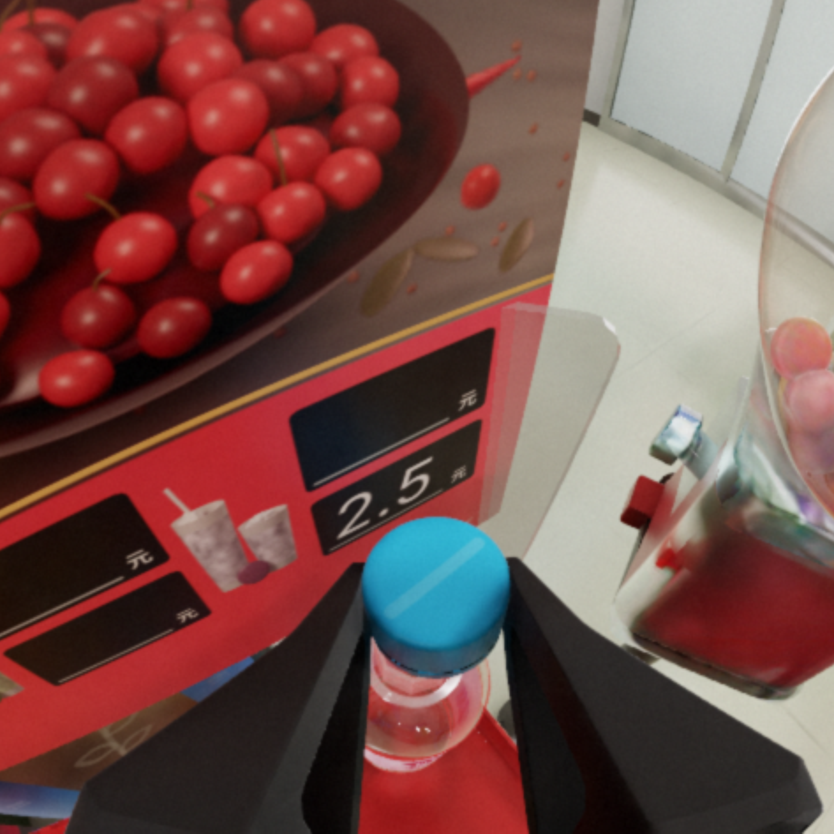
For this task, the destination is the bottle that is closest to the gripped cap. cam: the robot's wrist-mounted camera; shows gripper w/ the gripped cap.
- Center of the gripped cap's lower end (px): (436, 615)
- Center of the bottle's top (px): (416, 641)
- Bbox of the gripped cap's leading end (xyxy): [369, 557, 502, 678]
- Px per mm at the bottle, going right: 3.6
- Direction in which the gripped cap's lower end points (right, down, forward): [0.03, 0.68, 0.74]
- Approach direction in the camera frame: [-0.05, 0.65, 0.76]
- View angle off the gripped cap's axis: 21 deg
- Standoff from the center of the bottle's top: 31.9 mm
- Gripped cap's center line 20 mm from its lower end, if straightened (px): (444, 581)
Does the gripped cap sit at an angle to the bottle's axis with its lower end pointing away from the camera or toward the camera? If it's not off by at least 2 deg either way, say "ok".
ok
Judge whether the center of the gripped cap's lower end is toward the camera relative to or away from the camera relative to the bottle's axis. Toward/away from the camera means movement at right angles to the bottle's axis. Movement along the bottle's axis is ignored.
Toward
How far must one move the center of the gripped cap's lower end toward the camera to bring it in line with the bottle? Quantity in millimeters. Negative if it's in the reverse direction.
-2.4
